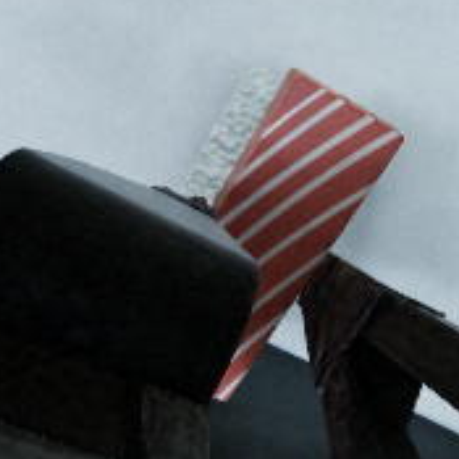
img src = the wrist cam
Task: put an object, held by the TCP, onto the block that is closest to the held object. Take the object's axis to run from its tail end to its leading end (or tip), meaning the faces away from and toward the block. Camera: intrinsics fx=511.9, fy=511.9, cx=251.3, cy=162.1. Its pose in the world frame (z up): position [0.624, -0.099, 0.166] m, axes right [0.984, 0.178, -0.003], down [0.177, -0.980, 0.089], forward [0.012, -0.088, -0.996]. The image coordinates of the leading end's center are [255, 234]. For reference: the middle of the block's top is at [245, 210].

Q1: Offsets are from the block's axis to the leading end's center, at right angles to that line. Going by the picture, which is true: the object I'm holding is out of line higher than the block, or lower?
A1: lower

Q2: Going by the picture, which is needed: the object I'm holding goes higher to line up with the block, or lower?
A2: higher

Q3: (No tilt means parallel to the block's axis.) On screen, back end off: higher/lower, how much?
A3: Lower, 15°

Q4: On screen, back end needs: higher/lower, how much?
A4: Higher, 15°

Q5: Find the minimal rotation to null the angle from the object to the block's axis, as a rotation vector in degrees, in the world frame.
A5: [-14, -5, 0]

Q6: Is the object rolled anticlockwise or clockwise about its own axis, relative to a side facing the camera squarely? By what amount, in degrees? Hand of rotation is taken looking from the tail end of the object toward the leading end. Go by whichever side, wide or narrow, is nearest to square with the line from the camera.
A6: clockwise, 34°

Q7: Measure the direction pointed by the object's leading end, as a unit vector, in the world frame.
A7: [-0.09, 0.25, -0.97]

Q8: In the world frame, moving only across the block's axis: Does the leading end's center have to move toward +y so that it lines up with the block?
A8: yes

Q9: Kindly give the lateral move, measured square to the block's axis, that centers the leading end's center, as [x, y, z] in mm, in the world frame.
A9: [-2.9, 1.1, 0.0]

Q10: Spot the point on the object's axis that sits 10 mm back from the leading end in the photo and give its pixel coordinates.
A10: [257, 257]

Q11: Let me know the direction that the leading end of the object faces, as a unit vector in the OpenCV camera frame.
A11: [-0.04, -0.34, 0.94]

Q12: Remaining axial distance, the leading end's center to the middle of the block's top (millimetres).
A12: Hard to tell when looking along the axis: roughly 18 to 33 mm. A side view would settle it.

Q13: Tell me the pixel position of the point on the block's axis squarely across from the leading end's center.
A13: [244, 228]

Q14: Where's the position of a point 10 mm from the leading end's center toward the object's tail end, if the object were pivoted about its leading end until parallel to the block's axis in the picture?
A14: [255, 245]

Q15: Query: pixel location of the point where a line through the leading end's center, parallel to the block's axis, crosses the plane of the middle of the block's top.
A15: [255, 216]

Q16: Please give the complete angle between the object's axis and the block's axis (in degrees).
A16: 15°
